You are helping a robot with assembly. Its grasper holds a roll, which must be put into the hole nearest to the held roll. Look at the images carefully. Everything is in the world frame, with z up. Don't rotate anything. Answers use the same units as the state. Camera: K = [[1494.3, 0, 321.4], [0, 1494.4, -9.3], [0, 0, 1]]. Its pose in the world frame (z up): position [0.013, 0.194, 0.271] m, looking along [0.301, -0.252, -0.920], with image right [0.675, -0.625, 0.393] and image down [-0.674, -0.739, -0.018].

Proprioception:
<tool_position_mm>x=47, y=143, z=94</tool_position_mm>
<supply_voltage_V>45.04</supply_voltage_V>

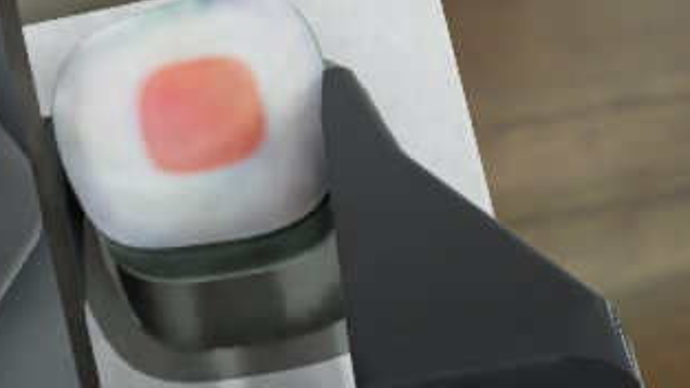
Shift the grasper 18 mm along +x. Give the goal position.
x=65, y=143, z=94
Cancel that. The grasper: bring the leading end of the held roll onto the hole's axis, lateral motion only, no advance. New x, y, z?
x=47, y=142, z=95
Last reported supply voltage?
45.04 V
